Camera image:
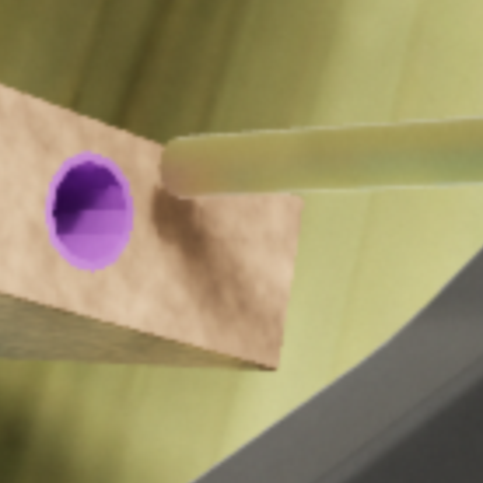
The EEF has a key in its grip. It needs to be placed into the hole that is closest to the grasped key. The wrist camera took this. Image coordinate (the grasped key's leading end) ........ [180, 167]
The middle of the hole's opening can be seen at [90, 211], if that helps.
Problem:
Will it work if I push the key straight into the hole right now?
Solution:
No. Shift the key 3.0 mm toward the bottom of the picture and 5.5 mm nearer to the camera. Then push it straight in.
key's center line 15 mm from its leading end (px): [338, 159]
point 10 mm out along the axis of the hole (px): [192, 210]
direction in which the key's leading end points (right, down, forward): [-0.80, 0.07, 0.59]
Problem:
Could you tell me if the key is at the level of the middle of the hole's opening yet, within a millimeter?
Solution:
no
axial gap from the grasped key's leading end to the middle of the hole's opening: 3.6 mm
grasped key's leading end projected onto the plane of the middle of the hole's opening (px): [144, 168]
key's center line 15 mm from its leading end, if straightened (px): [339, 162]
